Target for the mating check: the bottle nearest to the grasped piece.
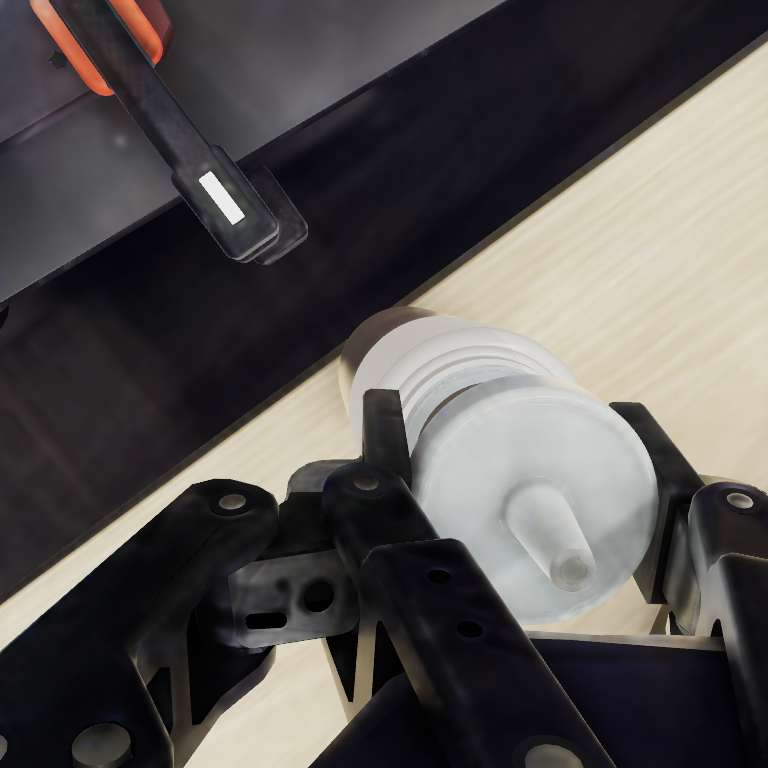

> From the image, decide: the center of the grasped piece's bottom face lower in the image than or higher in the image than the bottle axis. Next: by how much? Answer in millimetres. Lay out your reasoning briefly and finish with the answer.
Leading end at (522, 489), bottle at (493, 460)
Gap along the axis ≈ 18.2 mm
Pushed straight on, it lands at (499, 466)
Its miss has a component of 6.2 px down in the image
Scale that way ≈ 5.19 px/mm
Offset = 6.2 / 5.19 = 1.2 mm
So: Lower, 1.2 mm
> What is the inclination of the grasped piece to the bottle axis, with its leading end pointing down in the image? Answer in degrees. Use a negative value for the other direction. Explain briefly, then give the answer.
Leading end at (522, 489)
30 mm back along its center line: (567, 559)
If it were straight, that would be at (576, 544)
The difference has a component of 15.2 px down in the image
At about 7.18 px/mm, that's 15.2 / 7.18 = 2.1 mm
Its tail end leans asin(2.1 / 30) = 4° that way, so its leading end points up in the image
So: -4
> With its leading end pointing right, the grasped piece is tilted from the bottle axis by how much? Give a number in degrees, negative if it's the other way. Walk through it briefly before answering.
Leading end at (522, 489)
30 mm back along its center line: (567, 559)
If it were straight, that would be at (576, 544)
The difference has a component of 8.5 px left
At about 7.25 px/mm, that's 8.5 / 7.25 = 1.2 mm
Its tail end leans asin(1.2 / 30) = 2° that way, so its leading end points right
So: 2
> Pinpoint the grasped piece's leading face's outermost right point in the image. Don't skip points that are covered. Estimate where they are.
(639, 488)
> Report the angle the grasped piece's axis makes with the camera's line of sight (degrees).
22°
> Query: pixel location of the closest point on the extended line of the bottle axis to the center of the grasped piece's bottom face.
(516, 483)
